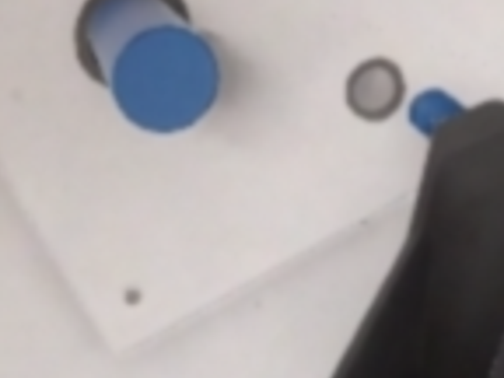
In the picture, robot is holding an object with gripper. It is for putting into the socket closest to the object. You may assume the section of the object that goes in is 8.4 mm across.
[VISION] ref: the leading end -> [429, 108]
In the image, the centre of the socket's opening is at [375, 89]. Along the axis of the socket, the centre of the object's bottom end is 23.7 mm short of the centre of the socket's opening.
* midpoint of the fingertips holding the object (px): [491, 137]
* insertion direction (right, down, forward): [-0.45, -0.31, 0.84]
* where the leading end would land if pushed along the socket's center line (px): [384, 80]

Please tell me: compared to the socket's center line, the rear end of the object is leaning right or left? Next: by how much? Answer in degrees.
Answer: Hard to tell from this view: somewhere between 23.0 degrees left and 13.0 degrees right. A closer look or another angle would help.

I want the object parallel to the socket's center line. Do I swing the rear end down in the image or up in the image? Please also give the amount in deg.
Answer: Unclear from this view: probably between 12.0 degrees up and 24.0 degrees down. I'd look again from closer, or from another side.
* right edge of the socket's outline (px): [396, 87]
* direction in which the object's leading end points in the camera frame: [-0.51, -0.42, 0.75]
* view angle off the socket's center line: 23.1 degrees
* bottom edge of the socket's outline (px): [376, 111]
